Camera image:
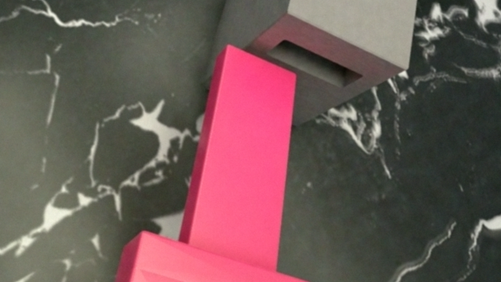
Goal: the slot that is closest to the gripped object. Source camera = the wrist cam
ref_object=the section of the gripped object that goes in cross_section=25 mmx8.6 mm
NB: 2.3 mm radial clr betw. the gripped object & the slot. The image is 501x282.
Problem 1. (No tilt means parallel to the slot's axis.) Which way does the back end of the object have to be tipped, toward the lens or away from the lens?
Away from the lens
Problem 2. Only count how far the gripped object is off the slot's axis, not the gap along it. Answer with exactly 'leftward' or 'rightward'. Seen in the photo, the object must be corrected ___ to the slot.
rightward
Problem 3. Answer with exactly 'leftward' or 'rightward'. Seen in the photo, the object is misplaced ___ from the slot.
leftward
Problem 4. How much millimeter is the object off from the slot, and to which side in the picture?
18.0 mm to the left
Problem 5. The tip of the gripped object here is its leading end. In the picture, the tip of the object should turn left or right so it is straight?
right
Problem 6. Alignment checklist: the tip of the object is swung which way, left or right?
left
